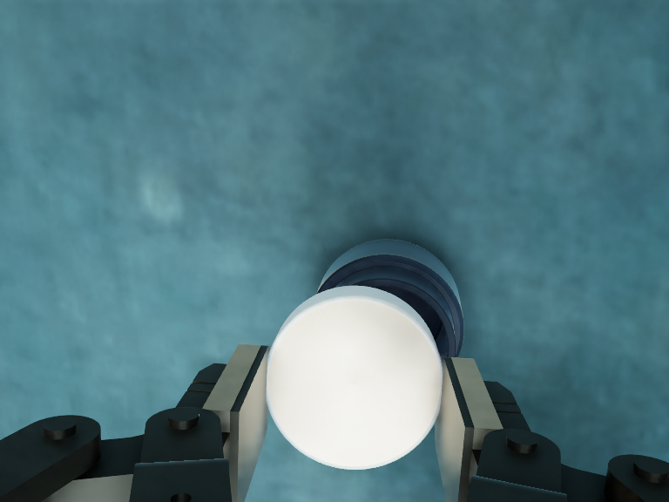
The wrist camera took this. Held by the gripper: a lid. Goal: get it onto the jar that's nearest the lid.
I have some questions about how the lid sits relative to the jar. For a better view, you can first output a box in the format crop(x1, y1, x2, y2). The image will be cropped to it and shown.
crop(210, 172, 540, 502)
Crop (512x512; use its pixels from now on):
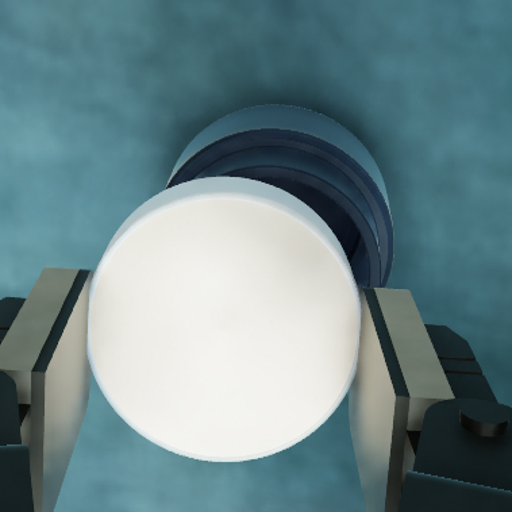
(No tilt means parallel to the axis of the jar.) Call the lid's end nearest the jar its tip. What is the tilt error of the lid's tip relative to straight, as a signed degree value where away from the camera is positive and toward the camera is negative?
+7.6°
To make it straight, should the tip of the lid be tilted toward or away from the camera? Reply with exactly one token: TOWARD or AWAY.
TOWARD
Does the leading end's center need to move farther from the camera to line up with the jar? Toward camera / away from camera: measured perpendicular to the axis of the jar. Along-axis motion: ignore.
No
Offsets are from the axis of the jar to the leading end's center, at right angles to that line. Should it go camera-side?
Yes.
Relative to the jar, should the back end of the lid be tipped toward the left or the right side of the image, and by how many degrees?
Toward the left side, 2.7 degrees
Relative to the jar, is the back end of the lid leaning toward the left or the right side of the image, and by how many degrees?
Toward the right side, 2.7 degrees
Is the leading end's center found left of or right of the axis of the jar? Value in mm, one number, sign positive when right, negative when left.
-6.0
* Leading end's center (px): [224, 304]
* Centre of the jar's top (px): [268, 272]
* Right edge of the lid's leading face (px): [354, 325]
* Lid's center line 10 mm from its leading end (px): [223, 325]
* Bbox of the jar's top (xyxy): [159, 165, 381, 373]
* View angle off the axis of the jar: 22.9°
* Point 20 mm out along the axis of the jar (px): [262, 326]
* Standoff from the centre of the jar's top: 10.6 mm
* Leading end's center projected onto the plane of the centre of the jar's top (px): [230, 277]
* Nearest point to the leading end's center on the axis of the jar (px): [265, 299]
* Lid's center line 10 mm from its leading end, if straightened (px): [218, 333]
